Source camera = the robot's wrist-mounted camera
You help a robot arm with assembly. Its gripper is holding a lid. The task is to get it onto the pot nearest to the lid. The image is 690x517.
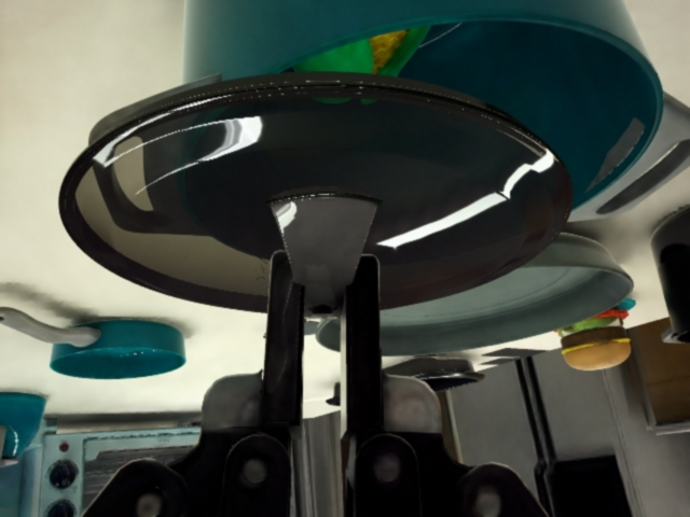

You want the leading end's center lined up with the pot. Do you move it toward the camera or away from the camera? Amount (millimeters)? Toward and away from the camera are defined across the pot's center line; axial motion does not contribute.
3.3 mm away

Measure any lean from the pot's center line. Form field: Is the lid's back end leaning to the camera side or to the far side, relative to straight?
The back end leans 2° to the camera side.

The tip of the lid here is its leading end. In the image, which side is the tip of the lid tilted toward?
Right

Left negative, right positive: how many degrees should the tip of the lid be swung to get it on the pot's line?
-4°

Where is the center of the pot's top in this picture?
(414, 187)

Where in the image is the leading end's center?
(320, 224)

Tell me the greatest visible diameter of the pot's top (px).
494

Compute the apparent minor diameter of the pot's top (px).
237

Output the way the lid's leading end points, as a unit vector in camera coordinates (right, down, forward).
[-0.04, -0.92, 0.39]

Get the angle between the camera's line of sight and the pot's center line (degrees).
63

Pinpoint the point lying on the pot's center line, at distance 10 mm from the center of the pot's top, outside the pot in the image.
(420, 223)

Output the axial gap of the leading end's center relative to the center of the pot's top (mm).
7.7

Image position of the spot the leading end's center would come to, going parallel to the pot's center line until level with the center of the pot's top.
(317, 195)

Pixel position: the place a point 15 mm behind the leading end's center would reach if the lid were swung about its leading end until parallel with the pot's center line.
(327, 283)
